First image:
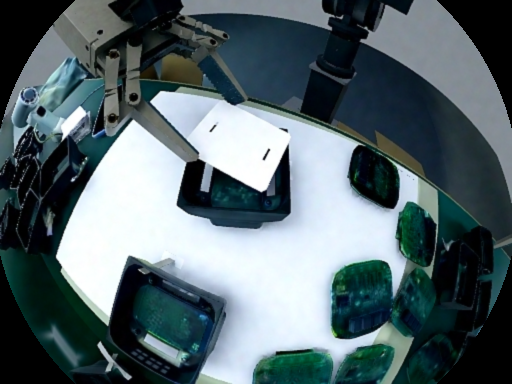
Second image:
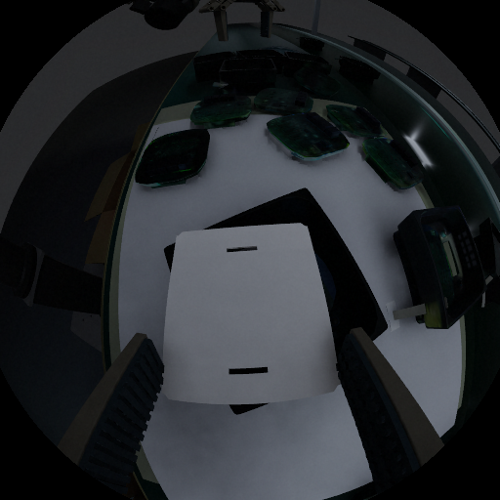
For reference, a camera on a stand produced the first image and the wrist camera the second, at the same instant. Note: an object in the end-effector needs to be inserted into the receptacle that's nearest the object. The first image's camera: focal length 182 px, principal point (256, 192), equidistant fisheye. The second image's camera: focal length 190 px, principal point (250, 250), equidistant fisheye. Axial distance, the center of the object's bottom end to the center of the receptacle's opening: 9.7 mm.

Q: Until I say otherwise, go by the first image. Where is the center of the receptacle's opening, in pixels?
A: (236, 161)
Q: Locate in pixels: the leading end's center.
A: (239, 140)
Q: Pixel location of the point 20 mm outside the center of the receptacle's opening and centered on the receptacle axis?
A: (235, 147)
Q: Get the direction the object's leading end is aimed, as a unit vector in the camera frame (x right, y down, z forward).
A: [-0.23, 0.30, 0.93]
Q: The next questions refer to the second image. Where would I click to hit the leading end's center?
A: (244, 305)
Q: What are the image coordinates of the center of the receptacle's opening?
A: (278, 293)
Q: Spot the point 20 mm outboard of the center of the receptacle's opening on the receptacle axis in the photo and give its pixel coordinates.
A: (285, 286)
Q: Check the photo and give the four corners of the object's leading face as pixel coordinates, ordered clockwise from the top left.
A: (176, 244), (308, 234), (337, 374), (163, 383)
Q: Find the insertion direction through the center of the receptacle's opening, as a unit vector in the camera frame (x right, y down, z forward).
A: [0.03, 0.34, 0.94]
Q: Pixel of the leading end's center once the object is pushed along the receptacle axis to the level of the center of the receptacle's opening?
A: (245, 306)
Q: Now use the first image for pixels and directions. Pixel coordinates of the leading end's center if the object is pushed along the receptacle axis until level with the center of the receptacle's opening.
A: (240, 147)
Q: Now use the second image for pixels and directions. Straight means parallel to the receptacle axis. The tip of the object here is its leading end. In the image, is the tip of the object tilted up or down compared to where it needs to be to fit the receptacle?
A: down
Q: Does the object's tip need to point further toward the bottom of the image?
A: No
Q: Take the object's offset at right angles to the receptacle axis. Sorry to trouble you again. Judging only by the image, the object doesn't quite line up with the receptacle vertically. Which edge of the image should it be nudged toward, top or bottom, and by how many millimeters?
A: Top, 5.7 mm
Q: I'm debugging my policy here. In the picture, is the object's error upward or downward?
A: Downward
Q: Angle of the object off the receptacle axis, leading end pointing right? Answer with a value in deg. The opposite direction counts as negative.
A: 0.6
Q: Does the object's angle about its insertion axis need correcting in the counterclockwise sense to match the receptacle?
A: Yes.
